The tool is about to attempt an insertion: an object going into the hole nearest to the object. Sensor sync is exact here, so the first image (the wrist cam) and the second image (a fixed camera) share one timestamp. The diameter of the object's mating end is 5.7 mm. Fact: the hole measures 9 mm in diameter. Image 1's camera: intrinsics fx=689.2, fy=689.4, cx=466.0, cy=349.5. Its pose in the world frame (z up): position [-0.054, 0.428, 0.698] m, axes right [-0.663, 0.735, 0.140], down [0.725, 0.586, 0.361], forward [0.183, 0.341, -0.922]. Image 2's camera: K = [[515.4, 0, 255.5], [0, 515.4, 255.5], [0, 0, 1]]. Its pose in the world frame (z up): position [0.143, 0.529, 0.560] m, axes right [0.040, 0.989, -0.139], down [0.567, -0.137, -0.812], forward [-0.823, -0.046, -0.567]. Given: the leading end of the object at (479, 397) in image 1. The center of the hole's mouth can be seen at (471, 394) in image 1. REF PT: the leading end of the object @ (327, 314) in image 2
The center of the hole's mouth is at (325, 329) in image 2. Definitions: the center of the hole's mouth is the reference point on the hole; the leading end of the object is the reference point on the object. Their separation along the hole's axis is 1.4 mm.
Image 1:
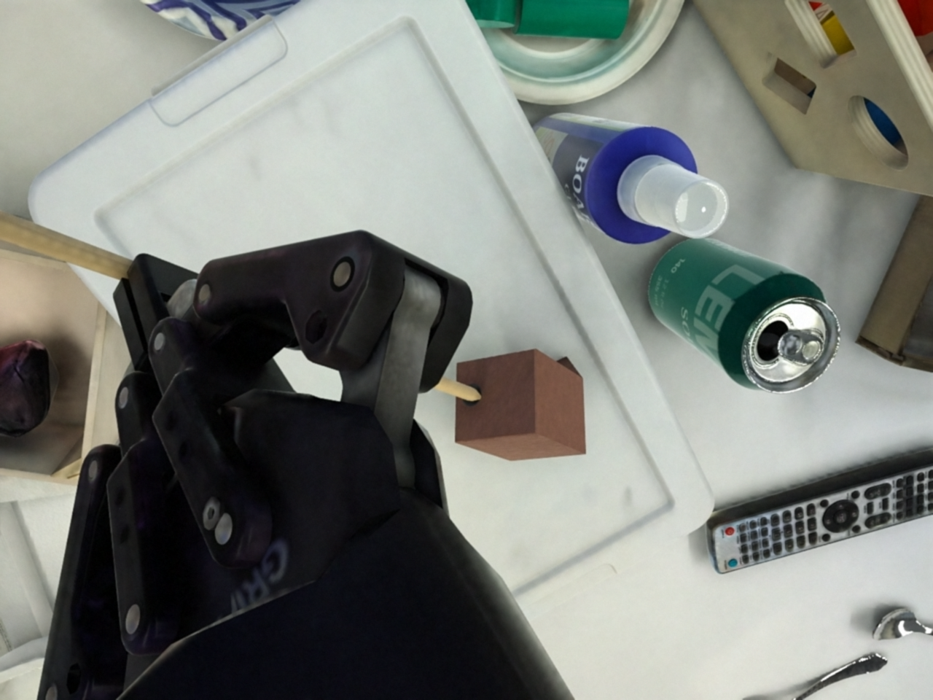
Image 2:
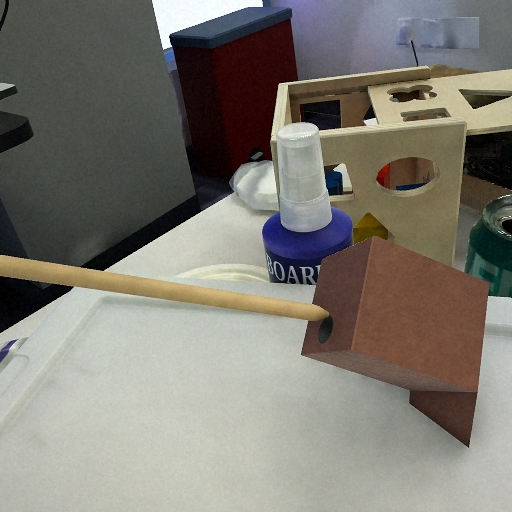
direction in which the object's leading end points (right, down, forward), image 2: [0.94, 0.17, 0.30]
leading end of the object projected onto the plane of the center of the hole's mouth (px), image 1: (481, 397)
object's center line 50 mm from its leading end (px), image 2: (184, 292)
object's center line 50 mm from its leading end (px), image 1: (390, 365)
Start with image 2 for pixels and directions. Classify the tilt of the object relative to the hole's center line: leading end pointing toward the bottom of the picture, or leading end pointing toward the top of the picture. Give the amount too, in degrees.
up, 10°
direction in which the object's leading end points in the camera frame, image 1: [0.67, 0.28, 0.69]
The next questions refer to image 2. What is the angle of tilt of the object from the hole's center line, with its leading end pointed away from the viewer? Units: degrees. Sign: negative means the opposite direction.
1
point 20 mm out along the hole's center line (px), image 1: (445, 383)
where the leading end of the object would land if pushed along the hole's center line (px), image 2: (331, 316)
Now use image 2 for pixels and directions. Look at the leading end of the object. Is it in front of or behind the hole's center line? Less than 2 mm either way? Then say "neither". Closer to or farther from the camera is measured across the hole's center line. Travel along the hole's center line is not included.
neither
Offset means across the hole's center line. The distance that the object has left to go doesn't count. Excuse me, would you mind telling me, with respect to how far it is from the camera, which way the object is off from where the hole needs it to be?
Too near the camera
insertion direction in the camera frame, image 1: [0.53, 0.29, 0.80]
